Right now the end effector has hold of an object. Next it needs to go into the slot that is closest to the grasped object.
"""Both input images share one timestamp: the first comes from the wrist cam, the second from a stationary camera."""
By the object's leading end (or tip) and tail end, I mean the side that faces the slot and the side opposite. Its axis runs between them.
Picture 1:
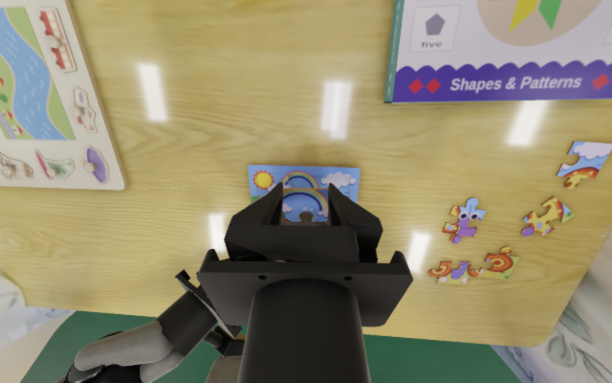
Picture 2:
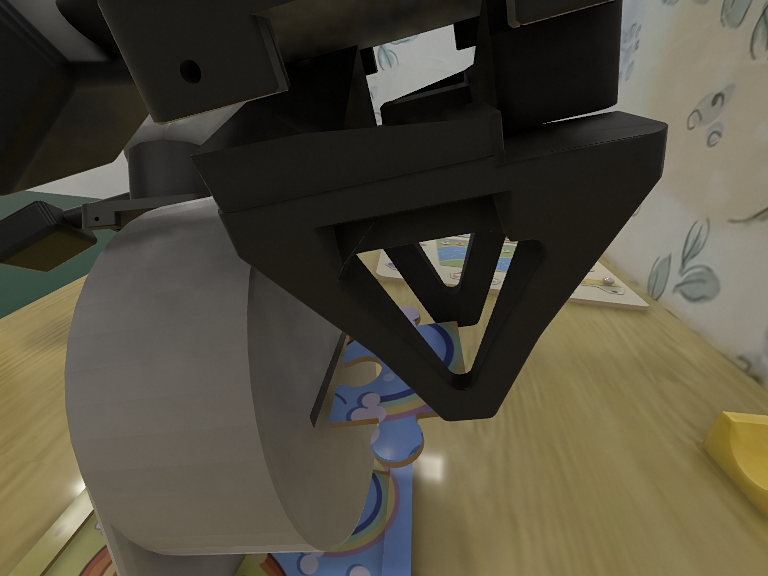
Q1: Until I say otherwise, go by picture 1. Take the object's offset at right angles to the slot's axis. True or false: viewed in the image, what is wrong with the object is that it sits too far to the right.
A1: True
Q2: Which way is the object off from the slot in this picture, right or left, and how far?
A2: Right, 12 mm
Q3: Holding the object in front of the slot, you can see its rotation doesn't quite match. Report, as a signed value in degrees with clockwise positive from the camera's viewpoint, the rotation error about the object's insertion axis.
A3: -6.0 degrees
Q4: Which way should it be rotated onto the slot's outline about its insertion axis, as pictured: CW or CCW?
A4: CW
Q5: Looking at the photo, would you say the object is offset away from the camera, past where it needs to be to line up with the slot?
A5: Yes
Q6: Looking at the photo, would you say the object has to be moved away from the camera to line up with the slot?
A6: No
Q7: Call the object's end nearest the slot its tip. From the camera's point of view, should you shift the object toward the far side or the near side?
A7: The near side
